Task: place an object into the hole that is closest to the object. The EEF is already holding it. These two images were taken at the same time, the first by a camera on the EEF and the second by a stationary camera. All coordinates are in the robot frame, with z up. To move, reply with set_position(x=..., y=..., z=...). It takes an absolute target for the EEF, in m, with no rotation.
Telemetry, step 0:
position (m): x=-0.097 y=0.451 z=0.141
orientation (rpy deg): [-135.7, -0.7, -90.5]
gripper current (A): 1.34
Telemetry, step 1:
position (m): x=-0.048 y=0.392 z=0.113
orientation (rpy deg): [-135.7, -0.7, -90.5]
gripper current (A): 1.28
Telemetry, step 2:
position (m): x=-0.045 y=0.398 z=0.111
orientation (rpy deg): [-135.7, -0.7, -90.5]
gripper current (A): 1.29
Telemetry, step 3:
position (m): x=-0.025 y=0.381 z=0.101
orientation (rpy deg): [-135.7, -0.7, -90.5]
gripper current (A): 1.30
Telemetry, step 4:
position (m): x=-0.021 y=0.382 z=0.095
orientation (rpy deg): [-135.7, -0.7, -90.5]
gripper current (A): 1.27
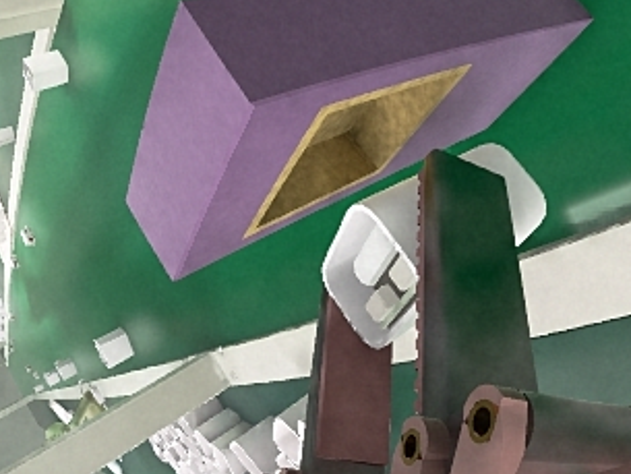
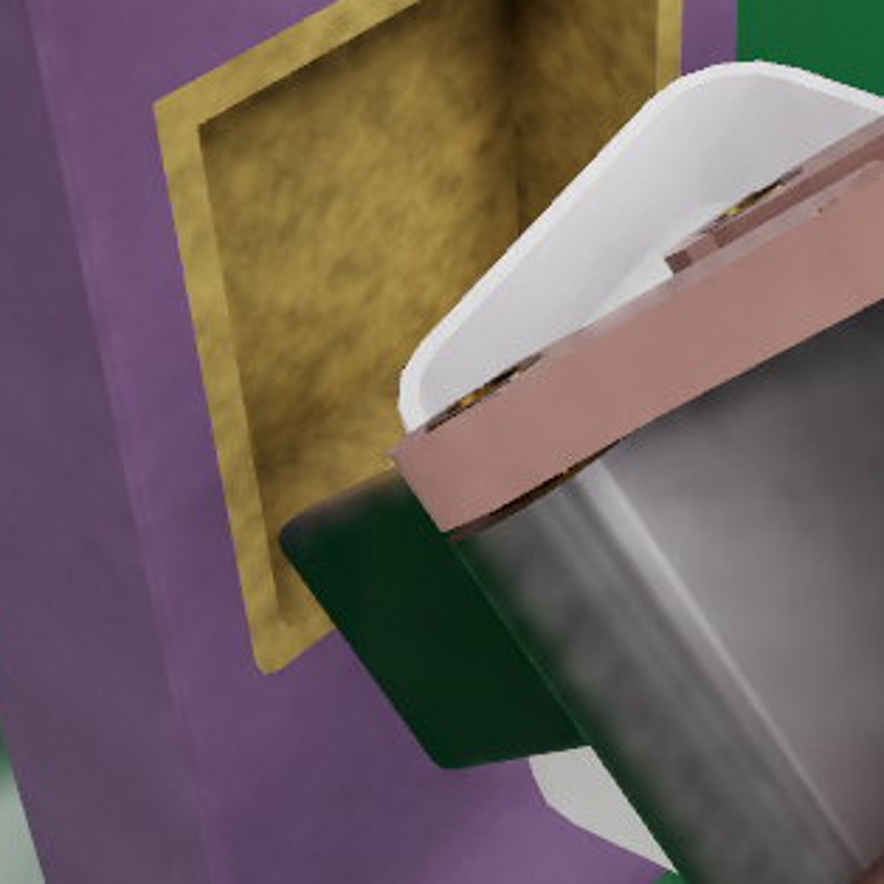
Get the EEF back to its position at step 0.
set_position(x=-0.097, y=0.451, z=0.141)
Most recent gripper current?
1.27 A
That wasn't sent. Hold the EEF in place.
set_position(x=-0.021, y=0.382, z=0.095)
